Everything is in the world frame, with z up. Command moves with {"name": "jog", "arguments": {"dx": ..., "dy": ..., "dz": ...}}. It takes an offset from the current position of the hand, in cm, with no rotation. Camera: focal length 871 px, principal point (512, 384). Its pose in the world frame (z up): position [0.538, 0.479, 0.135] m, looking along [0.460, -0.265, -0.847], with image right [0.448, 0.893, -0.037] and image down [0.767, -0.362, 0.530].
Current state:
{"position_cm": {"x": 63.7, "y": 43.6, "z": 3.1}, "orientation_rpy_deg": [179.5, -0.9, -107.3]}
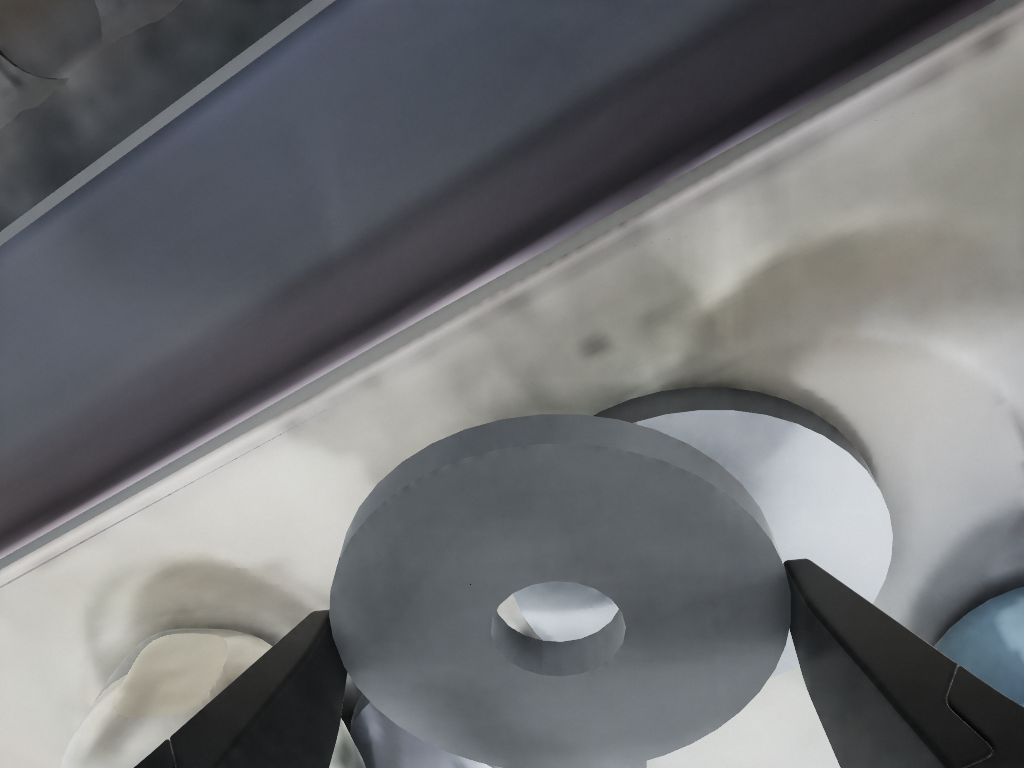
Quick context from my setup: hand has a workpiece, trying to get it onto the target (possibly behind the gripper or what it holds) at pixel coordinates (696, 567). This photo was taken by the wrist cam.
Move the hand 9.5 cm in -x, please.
{"name": "jog", "arguments": {"dx": -9.5, "dy": 0.0, "dz": 0.0}}
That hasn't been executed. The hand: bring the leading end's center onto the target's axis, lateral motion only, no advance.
{"name": "jog", "arguments": {"dx": 2.4, "dy": 1.9, "dz": 0.0}}
